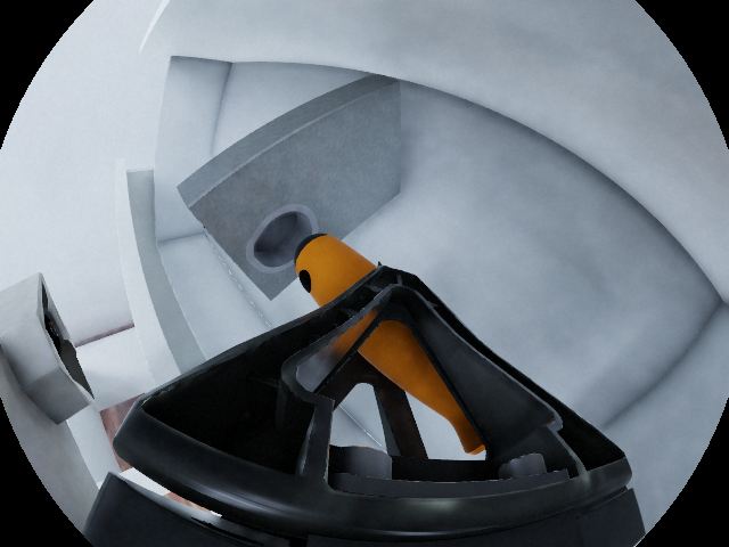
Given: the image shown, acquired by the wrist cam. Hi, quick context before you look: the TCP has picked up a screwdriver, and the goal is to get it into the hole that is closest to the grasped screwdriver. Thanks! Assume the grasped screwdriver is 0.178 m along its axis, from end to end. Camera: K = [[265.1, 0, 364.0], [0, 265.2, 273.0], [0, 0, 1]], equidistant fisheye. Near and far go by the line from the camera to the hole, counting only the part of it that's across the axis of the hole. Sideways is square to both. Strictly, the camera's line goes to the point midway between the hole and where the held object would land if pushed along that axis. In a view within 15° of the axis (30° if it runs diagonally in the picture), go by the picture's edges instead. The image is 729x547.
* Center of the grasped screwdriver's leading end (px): (311, 250)
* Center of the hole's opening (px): (284, 240)
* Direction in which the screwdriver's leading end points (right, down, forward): [-0.64, -0.57, 0.51]
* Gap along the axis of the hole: 12 mm
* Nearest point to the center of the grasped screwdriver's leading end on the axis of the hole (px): (300, 255)
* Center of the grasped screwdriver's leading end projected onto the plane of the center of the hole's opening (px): (295, 236)

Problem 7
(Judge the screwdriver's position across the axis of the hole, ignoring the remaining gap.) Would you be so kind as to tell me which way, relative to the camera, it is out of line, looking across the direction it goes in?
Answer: Away from the camera

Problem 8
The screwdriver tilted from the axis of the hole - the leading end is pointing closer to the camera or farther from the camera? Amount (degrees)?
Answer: Farther, 7.4°

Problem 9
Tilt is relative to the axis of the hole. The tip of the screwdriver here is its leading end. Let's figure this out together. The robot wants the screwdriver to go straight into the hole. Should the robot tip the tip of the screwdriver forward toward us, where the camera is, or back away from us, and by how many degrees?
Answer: Forward toward us, 7.4 degrees.

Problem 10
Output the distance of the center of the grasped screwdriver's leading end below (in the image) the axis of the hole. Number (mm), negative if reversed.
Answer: -5

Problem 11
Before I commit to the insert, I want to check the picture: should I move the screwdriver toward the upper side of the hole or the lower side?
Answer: Move it toward the lower side in the picture.
